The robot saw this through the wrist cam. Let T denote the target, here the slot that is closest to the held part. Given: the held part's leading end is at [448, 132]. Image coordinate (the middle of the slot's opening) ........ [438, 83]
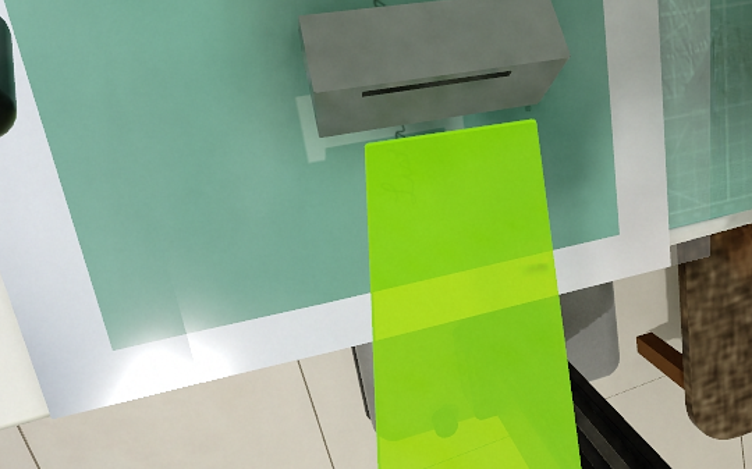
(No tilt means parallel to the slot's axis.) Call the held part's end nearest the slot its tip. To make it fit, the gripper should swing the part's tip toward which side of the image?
Left
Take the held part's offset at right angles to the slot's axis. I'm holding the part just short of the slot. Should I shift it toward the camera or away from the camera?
I should shift it away from the camera.
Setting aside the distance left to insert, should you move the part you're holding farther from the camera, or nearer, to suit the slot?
Farther
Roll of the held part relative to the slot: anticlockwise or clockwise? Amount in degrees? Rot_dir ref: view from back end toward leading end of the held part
21.2 degrees anticlockwise
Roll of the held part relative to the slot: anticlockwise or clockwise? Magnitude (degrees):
21.2 degrees anticlockwise
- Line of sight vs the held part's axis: 68.8 degrees
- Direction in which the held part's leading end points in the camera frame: [-0.07, -0.96, 0.26]
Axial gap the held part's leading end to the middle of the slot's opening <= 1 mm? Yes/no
No
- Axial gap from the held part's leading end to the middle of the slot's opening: 24 mm
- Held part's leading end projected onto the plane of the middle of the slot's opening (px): [428, 61]
